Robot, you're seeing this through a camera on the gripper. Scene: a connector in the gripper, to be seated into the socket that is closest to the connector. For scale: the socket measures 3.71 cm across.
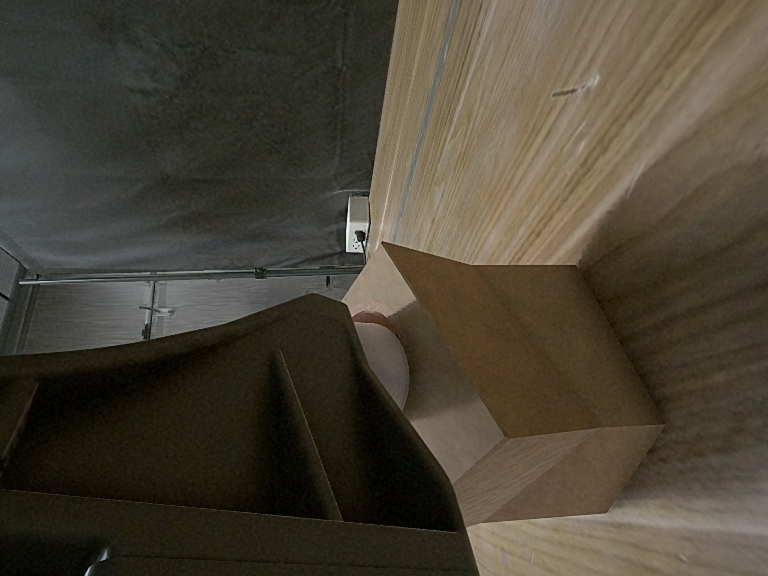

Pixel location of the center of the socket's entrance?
(364, 365)
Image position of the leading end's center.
(372, 375)
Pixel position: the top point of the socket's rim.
(366, 310)
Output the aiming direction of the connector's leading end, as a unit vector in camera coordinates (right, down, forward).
[0.73, 0.09, 0.68]
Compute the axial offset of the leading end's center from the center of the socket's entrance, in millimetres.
1.9 mm
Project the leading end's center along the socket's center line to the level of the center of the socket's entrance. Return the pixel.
(377, 376)
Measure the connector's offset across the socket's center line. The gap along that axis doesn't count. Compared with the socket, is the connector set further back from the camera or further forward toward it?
Further forward
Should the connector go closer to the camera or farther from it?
Farther
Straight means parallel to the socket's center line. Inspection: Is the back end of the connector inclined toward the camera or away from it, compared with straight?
The back end is inclined 2° toward the camera.
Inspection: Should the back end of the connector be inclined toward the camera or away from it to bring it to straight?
The back end should be inclined 2° away from the camera.
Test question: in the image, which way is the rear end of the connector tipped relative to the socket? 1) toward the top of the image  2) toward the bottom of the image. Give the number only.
2
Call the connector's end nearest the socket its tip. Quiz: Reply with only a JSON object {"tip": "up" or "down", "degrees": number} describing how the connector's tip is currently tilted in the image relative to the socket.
{"tip": "up", "degrees": 3}
